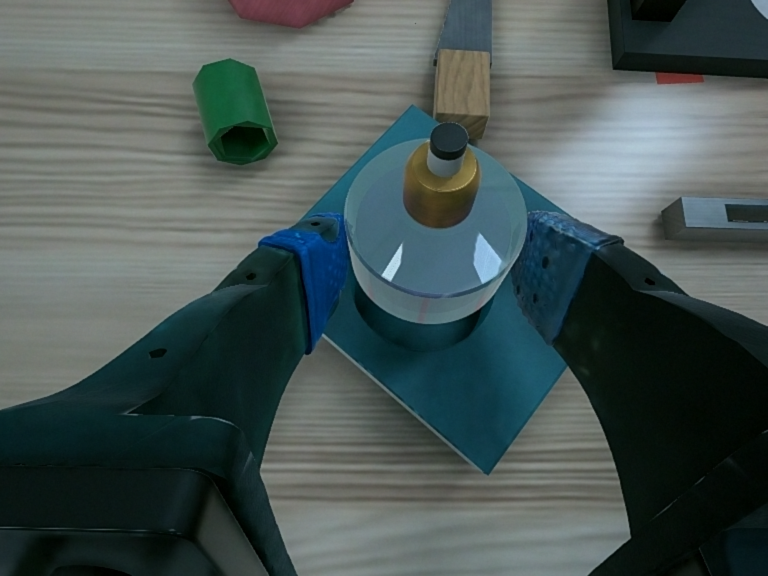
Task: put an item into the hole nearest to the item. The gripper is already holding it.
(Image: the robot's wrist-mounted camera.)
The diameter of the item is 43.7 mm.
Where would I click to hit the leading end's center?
(428, 250)
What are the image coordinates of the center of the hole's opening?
(422, 277)
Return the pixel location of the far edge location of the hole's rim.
(439, 213)
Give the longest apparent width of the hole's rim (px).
146 px
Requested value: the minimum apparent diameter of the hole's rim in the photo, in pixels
138 px
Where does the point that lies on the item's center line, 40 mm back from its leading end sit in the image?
(444, 163)
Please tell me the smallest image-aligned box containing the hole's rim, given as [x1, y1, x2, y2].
[350, 211, 495, 350]
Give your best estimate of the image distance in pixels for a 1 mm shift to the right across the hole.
3.2
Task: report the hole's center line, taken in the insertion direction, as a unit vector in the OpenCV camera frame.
[0.00, 0.27, 0.96]
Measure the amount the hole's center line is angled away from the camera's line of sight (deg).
18 degrees
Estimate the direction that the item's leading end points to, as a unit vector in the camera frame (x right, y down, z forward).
[0.01, 0.36, 0.93]
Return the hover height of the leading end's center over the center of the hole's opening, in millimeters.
13.8 mm
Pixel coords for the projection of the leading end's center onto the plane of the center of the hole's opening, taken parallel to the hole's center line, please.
(424, 266)
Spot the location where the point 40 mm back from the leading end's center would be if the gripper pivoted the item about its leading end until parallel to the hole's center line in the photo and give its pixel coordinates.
(446, 179)
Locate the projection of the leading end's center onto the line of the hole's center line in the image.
(426, 263)
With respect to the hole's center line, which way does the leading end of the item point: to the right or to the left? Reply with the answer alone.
Right
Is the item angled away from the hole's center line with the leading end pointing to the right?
Yes
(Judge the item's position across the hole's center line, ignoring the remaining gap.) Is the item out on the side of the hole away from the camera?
Yes
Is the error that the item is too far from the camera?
Yes
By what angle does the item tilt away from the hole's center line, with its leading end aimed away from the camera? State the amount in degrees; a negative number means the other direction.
-5
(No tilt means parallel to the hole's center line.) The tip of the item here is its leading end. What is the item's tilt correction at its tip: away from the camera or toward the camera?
The tip needs 5° away from the camera.
